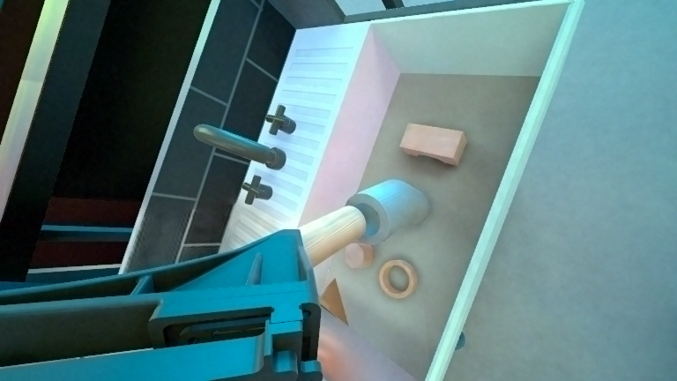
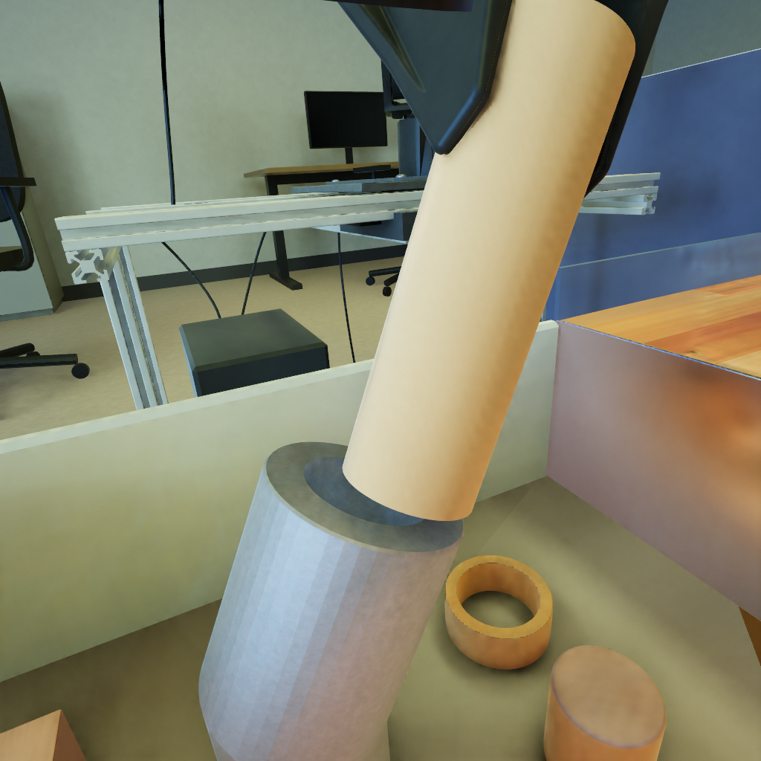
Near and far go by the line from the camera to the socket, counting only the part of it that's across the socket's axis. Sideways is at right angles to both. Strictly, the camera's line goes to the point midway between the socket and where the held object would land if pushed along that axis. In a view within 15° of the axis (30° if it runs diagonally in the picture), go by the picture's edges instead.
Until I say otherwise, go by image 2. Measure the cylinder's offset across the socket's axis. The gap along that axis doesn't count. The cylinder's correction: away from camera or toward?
Away from the camera.
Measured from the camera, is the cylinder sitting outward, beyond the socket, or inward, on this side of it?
Inward
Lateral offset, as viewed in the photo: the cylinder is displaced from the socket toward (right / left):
Right
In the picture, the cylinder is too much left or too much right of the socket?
Too much right
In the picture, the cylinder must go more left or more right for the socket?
More left
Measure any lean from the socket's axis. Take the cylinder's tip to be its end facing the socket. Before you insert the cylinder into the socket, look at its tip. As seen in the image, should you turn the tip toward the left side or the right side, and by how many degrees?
The left side, 2 degrees
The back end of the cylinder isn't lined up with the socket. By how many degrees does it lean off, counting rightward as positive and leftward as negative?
-2°
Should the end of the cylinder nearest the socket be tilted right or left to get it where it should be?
left
